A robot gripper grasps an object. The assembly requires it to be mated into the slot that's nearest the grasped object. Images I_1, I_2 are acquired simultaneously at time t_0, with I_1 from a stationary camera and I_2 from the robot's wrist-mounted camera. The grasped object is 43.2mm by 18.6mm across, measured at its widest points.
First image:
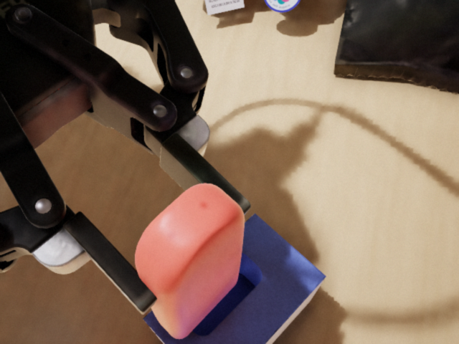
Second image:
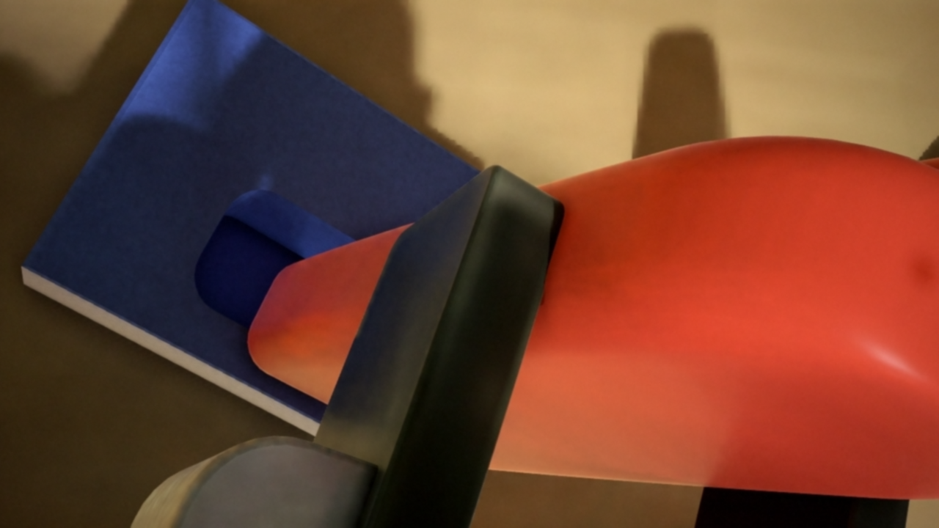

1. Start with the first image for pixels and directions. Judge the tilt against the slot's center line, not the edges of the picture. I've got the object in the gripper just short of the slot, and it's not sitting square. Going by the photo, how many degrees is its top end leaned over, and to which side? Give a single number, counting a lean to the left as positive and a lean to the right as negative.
-2°

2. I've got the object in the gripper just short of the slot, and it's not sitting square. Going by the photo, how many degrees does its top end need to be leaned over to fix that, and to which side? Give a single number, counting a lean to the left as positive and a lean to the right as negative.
2°

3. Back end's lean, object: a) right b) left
a

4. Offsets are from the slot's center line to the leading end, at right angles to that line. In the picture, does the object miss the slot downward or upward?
It misses downward in the picture.

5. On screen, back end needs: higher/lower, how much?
Higher, 4°

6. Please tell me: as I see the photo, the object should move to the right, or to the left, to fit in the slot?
To the right
